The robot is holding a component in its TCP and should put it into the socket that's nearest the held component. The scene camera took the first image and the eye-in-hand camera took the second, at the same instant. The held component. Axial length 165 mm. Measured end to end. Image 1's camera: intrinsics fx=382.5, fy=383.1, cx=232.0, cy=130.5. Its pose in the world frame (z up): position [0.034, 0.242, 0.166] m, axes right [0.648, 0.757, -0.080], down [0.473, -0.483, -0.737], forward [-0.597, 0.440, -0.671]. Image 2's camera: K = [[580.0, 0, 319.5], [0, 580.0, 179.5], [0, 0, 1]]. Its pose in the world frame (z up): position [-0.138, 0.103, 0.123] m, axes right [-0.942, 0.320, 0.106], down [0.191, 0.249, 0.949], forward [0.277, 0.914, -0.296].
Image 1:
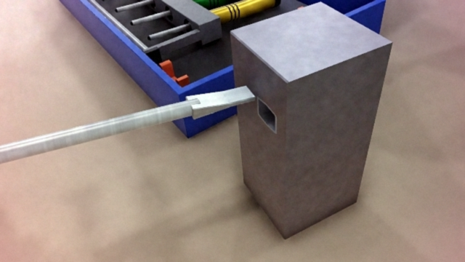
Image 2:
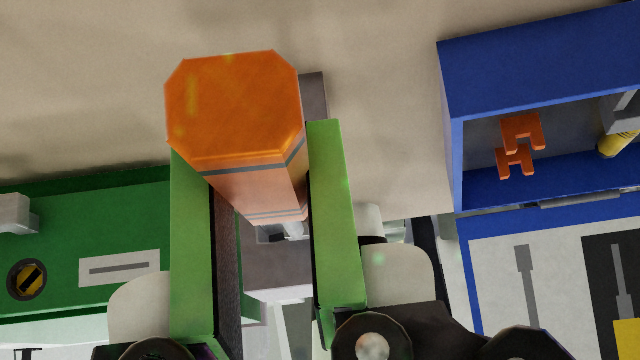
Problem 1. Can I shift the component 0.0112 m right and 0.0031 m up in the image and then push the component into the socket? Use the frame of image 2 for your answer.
No. That move goes the wrong way. Tilt the component's rear end 4.2 degrees left and 5.0 degrees up in the image, pivoting on its leading end. Move the component 0.0112 m left and 0.0031 m up in the image. Then guide it straight in.
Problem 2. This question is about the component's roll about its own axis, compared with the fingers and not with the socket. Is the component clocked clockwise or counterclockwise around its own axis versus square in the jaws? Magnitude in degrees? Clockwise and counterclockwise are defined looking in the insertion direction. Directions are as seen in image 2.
clockwise, 0.7 degrees
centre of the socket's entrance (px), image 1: (266, 115)
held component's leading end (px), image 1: (251, 92)
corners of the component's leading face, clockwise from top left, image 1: (246, 85), (256, 96), (255, 101), (246, 89)
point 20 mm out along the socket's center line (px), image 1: (220, 133)
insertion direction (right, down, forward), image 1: [0.89, -0.36, 0.29]
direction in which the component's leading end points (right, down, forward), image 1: [0.92, -0.25, 0.31]
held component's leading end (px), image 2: (299, 237)
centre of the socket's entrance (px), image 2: (272, 230)
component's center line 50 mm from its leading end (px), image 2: (291, 221)
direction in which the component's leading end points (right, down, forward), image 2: [0.02, 0.20, 0.98]
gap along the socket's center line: 0.0006 m
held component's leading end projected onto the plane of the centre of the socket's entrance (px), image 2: (299, 237)
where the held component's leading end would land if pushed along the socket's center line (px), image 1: (252, 92)
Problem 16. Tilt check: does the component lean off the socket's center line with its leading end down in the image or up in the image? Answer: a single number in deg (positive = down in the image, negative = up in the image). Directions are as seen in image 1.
6.4
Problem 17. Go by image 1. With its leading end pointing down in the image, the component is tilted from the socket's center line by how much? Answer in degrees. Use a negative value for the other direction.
6.4
